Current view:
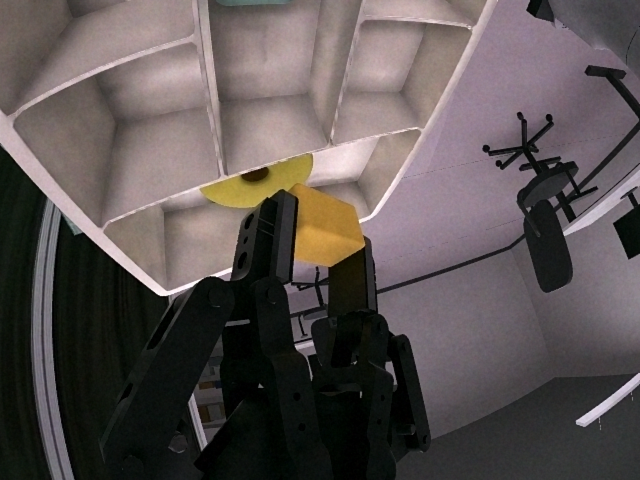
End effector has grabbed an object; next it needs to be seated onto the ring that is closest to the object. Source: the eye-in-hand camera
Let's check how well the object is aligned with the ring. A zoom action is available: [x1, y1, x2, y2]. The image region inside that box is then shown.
[120, 0, 510, 390]
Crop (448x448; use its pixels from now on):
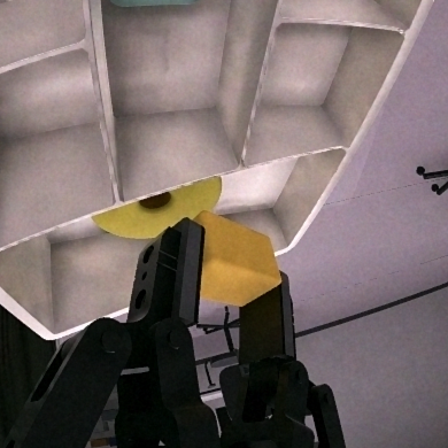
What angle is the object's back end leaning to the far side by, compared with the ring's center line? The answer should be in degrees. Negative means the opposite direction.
-5
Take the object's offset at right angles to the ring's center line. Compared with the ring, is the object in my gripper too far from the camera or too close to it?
It's too close to the camera.
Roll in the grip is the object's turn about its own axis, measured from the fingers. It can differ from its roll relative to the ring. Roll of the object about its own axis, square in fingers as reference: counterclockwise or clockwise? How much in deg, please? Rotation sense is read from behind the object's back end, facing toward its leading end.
2° counterclockwise
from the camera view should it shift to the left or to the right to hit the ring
to the left
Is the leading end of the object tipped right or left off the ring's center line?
right
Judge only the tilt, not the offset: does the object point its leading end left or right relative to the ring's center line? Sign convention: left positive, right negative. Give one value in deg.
-5
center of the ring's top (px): x=155, y=203
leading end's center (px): x=219, y=238
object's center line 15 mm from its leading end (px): x=226, y=270
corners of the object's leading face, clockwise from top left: x=165, y=242, x=203, y=206, x=270, y=235, x=232, y=263
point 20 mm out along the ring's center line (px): x=162, y=238
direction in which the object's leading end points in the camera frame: [-0.17, -0.87, 0.47]
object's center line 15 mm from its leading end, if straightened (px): x=229, y=271
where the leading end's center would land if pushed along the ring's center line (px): x=202, y=176
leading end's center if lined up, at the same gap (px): x=167, y=264
